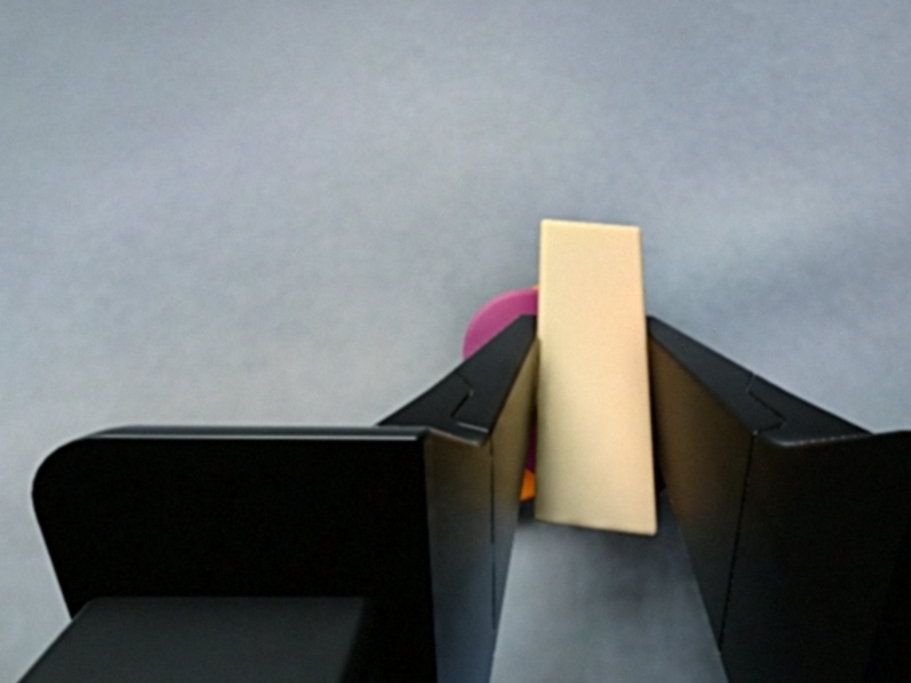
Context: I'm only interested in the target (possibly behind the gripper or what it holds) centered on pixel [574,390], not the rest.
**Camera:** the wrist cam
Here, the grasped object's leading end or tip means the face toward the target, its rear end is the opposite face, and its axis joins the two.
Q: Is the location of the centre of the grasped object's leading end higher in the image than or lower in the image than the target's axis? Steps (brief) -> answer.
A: Leading end at (583, 361), target at (574, 390)
Gap along the axis ≈ 1.3 mm
Pushed straight on, it lands at (583, 361)
Its miss has a component of 29.1 px up in the image
Scale that way ≈ 4.29 px/mm
Offset = 29.1 / 4.29 = 6.8 mm
Final answer: Higher
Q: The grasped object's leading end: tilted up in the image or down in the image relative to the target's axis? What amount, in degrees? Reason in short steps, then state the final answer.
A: Leading end at (583, 361)
20 mm back along its center line: (593, 364)
If it were straight, that would be at (595, 365)
The difference has a component of 1.5 px up in the image
At about 5.15 px/mm, that's 1.5 / 5.15 = 0.3 mm
Its rear end leans asin(0.3 / 20) = 1° that way, so its leading end points down in the image
Final answer: Down, 1°
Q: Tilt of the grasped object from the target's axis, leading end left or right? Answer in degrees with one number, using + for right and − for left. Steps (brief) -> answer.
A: Leading end at (583, 361)
20 mm back along its center line: (593, 364)
If it were straight, that would be at (595, 365)
The difference has a component of 1.7 px left
At about 4.89 px/mm, that's 1.7 / 4.89 = 0.3 mm
Its rear end leans asin(0.3 / 20) = 1° that way, so its leading end points right
Final answer: 1
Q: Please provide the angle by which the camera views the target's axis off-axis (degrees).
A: 8°
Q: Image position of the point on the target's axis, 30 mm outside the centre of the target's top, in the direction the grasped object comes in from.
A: (590, 407)
